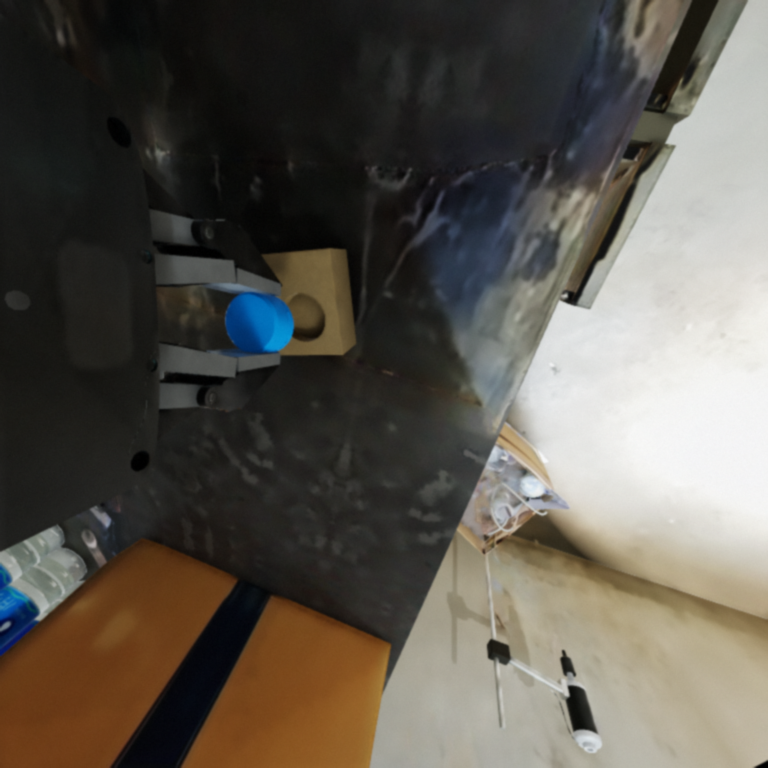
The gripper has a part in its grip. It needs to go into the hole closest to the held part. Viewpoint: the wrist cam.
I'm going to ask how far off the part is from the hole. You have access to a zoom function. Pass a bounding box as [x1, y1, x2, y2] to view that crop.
[210, 230, 360, 380]
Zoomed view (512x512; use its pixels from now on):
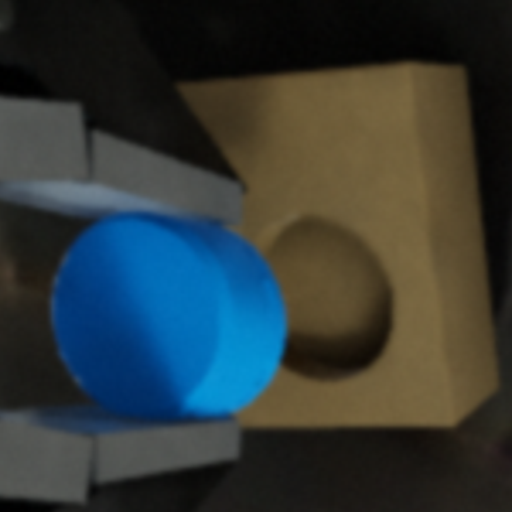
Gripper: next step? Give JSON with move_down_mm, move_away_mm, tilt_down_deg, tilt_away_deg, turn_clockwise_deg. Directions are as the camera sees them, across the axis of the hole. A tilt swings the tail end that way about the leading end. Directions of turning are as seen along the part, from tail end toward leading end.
{"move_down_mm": 3.5, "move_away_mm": 1.2, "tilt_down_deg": 12, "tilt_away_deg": 4, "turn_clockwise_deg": 0}
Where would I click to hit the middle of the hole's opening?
(315, 300)
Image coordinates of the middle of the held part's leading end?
(199, 320)
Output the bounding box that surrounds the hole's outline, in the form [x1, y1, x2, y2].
[240, 215, 393, 381]
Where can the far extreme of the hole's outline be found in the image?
(248, 325)
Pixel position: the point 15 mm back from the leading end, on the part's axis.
(137, 317)
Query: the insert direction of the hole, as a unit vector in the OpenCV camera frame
[0.22, -0.38, 0.90]
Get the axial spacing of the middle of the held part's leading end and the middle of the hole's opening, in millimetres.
38 mm
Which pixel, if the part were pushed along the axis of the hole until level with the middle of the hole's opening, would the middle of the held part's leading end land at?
(313, 280)
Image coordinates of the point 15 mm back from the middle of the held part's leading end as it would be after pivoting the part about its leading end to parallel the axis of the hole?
(140, 341)
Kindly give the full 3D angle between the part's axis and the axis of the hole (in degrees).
13 deg
